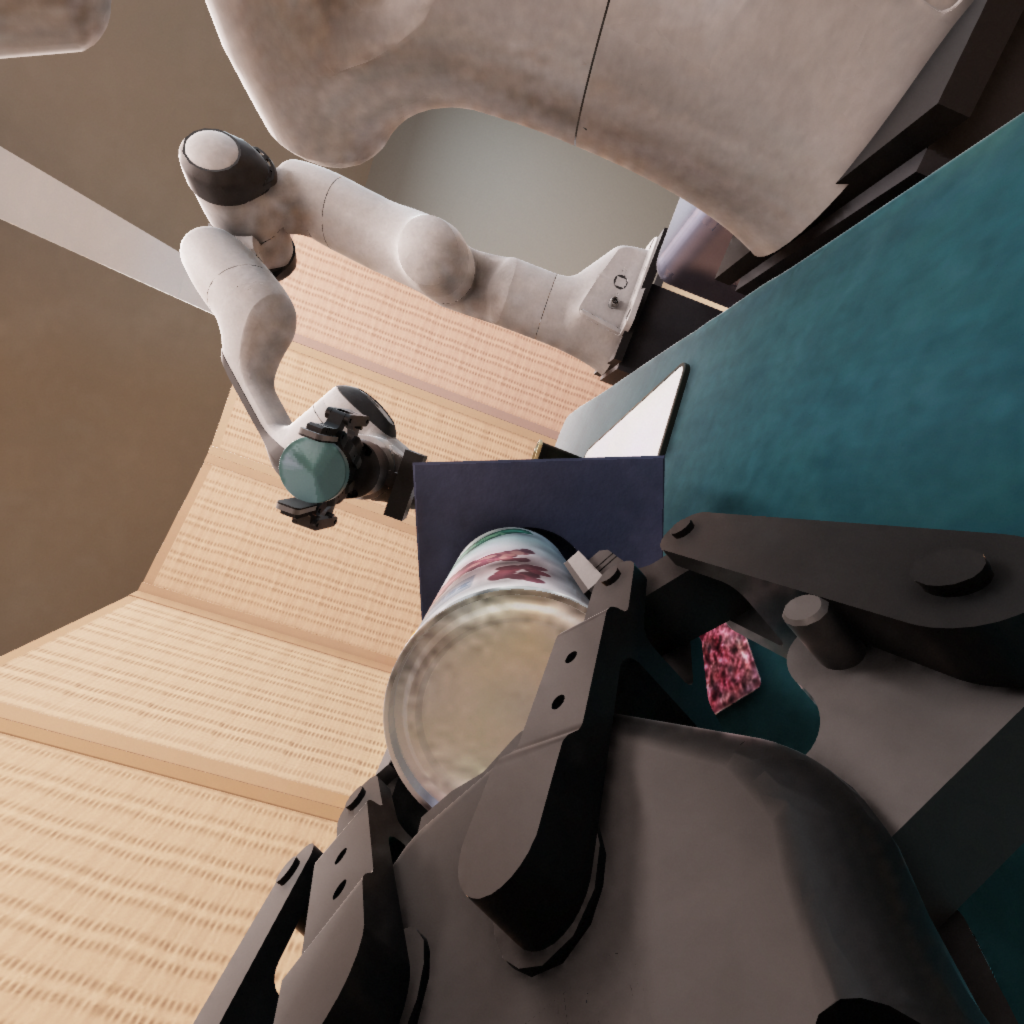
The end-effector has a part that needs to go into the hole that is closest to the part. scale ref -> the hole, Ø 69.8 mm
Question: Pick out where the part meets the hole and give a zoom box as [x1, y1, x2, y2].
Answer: [350, 450, 760, 860]
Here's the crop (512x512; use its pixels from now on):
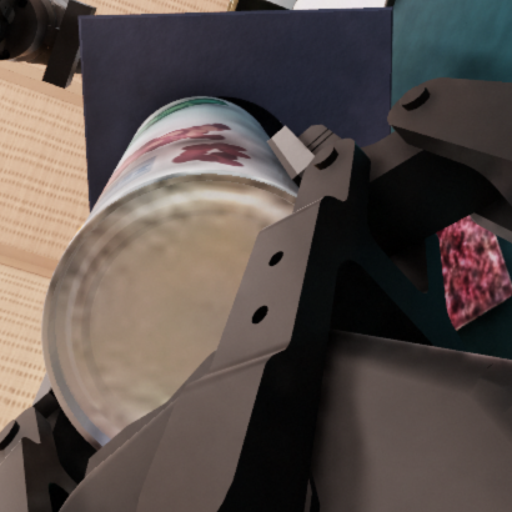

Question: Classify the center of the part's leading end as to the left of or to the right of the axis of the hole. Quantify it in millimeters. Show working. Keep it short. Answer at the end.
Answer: Leading end at (201, 171), hole at (220, 175)
Gap along the axis ≈ 2.2 mm
Pushed straight in, it lands at (201, 169)
Its miss has a component of 19.2 px left
Scale that way ≈ 2.3 px/mm
Offset = 19.2 / 2.3 = 8.3 mm
=> left, 8.3 mm

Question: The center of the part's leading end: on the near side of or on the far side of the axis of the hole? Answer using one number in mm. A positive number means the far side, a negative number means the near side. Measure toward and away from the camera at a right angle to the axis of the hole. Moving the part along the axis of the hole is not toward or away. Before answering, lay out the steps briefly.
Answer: Leading end at (201, 171), hole at (220, 175)
Gap along the axis ≈ 2.2 mm
Pushed straight in, it lands at (201, 169)
Its miss has a component of 8.0 px to the near side
Scale that way ≈ 2.22 px/mm
Offset = 8.0 / 2.22 = 3.6 mm
=> -3.6

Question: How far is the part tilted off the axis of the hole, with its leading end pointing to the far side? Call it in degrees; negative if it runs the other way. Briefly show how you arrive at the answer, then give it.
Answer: Leading end at (201, 171)
50 mm back along its center line: (202, 213)
If it were straight, that would be at (202, 218)
The difference has a component of 5.1 px to the near side
At about 2.91 px/mm, that's 5.1 / 2.91 = 1.8 mm
Its back end leans asin(1.8 / 50) = 2° that way, so its leading end points to the far side
=> +2
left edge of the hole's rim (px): (141, 183)
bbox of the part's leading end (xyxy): [125, 96, 275, 243]
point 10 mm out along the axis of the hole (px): (222, 183)
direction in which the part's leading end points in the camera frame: [-0.01, -0.09, 1.00]
